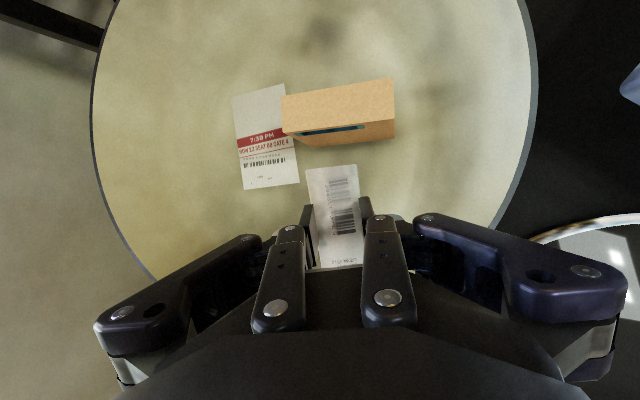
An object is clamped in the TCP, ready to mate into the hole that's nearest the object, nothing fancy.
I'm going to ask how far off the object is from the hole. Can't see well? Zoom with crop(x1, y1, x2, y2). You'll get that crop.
crop(170, 50, 440, 320)
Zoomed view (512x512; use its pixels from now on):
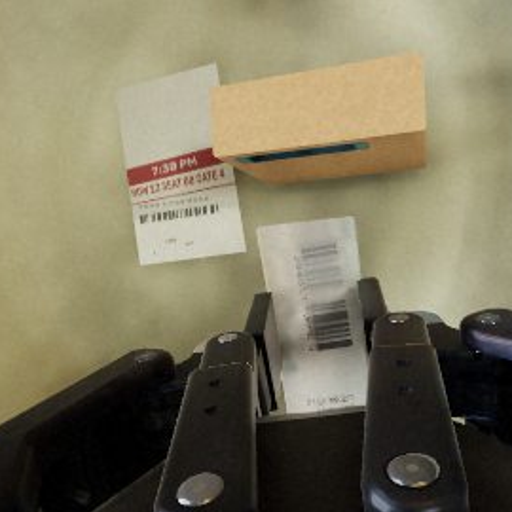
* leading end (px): (304, 220)
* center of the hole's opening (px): (300, 153)
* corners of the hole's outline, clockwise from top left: (244, 157), (353, 143), (357, 149), (253, 162)
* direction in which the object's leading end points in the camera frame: [-0.13, -0.98, -0.12]

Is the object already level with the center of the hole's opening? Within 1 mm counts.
no
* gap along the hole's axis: 23 mm
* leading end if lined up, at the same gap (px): (304, 223)
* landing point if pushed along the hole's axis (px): (300, 145)

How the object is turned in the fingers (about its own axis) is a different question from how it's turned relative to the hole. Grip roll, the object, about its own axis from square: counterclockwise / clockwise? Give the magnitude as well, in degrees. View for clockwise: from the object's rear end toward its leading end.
1.8 degrees counterclockwise

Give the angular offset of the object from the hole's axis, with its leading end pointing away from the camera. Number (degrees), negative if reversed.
-5.9

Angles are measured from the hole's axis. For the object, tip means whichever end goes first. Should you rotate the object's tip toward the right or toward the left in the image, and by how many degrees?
Toward the right, 3.8°

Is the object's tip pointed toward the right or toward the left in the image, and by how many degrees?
Toward the left, 3.8°

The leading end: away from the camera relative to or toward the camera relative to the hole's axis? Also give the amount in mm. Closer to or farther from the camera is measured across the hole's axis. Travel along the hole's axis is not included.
Hard to tell from this view: probably between 15 mm toward and 4 mm toward. I'd look again from closer, or from another side.

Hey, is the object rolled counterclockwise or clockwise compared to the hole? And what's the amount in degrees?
9.6 degrees clockwise
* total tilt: 7.0 degrees
